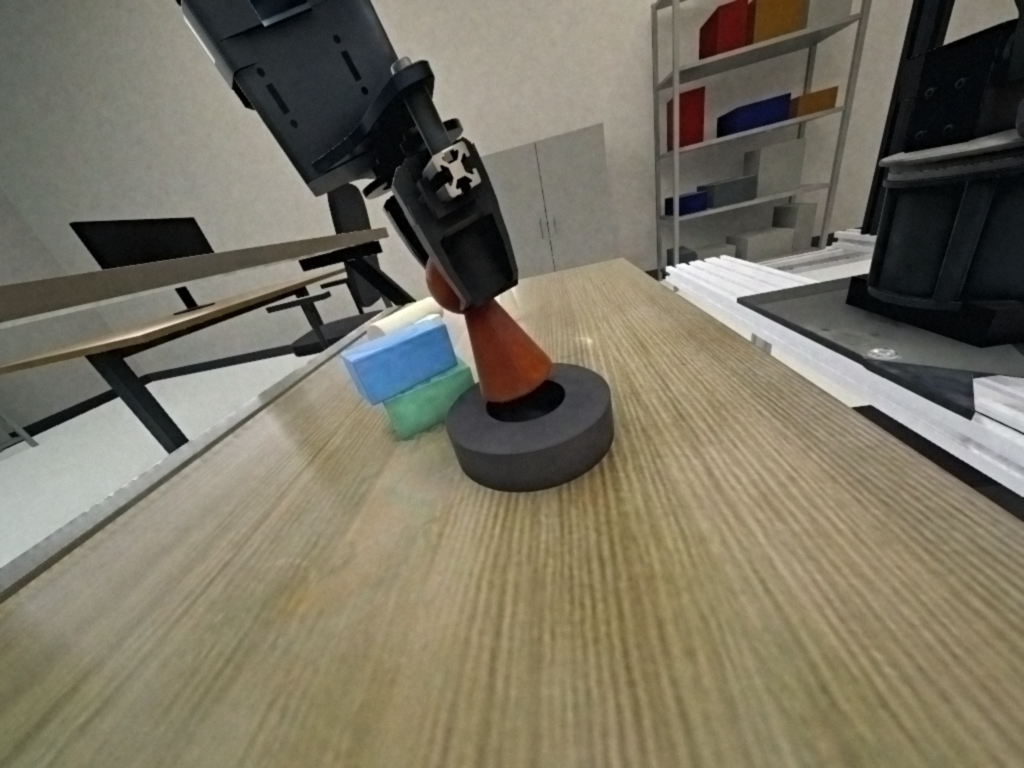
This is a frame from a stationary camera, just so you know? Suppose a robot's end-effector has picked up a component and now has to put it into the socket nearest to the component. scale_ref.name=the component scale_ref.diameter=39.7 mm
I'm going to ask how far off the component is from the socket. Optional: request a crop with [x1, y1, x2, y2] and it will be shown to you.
[400, 280, 600, 480]
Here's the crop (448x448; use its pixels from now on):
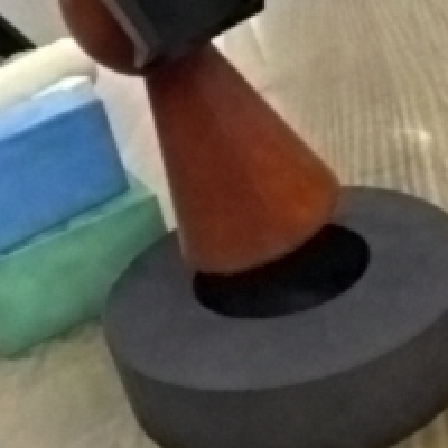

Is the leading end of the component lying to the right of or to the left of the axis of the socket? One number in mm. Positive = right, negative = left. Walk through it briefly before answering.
Bottom at (262, 219), socket at (280, 265)
Gap along the axis ≈ 12.2 mm
Pushed straight in, it lands at (272, 265)
Its miss has a component of 6.8 px left
Scale that way ≈ 4.22 px/mm
Offset = 6.8 / 4.22 = 1.6 mm
Final answer: -1.6

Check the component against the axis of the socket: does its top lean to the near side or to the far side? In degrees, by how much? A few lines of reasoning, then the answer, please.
If it were straight, the component would be seen about 64° from end-on
It's seen about 62° from end-on
Its top leans 64 - 62 = 2° to the near side, so its bottom points to the far side
Final answer: near side, 2 degrees

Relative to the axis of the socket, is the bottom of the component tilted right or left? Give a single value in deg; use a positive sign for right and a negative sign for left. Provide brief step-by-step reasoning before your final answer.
Bottom at (262, 219)
30 mm back along its center line: (203, 109)
If it were straight, that would be at (232, 96)
The difference has a component of 31.0 px left
At about 4.71 px/mm, that's 31.0 / 4.71 = 6.6 mm
Its top leans asin(6.6 / 30) = 13° that way, so its bottom points right
Final answer: 13
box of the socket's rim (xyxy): [192, 222, 370, 318]
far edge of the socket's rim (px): (270, 227)
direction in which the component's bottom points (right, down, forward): [0.42, 0.77, 0.47]
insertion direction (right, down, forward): [0.22, 0.87, 0.45]
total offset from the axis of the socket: 2.0 mm
